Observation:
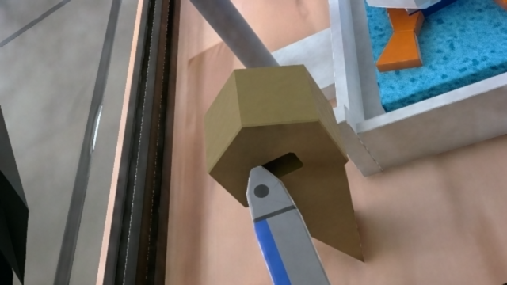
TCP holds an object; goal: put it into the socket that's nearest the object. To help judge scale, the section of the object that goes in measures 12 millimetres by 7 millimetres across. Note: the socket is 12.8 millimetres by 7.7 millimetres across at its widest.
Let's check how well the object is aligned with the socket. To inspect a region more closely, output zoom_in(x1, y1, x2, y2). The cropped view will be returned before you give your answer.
zoom_in(140, 85, 340, 285)
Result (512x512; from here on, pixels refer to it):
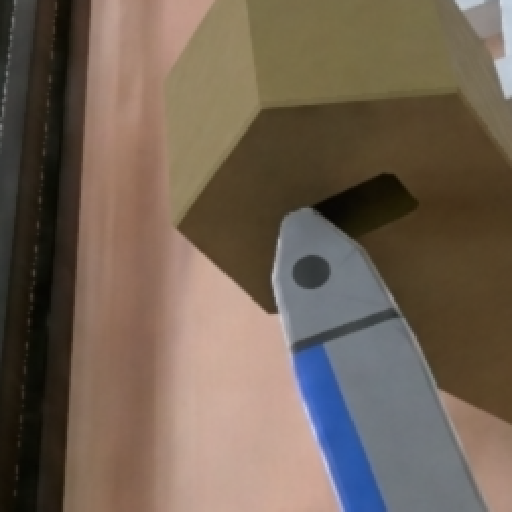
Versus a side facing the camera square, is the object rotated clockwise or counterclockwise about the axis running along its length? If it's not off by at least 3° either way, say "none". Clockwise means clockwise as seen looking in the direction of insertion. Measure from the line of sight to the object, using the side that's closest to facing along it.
Clockwise
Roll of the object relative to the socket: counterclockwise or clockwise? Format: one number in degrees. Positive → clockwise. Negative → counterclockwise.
21
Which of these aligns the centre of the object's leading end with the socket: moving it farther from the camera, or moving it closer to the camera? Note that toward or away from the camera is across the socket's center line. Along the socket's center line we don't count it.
Farther
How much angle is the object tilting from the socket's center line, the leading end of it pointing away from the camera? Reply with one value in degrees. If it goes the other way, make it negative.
-8
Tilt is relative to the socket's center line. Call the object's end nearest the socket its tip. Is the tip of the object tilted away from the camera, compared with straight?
No
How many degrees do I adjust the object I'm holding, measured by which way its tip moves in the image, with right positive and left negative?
11°
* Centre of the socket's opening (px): (355, 212)
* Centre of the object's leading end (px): (299, 224)
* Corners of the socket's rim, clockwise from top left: (287, 217), (390, 169), (422, 207), (322, 253)
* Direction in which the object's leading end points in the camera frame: [-0.31, -0.76, 0.57]
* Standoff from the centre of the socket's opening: 3.0 mm
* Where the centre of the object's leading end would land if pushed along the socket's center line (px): (296, 203)
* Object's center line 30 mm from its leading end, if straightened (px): (336, 471)
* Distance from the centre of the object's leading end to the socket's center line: 6.9 mm
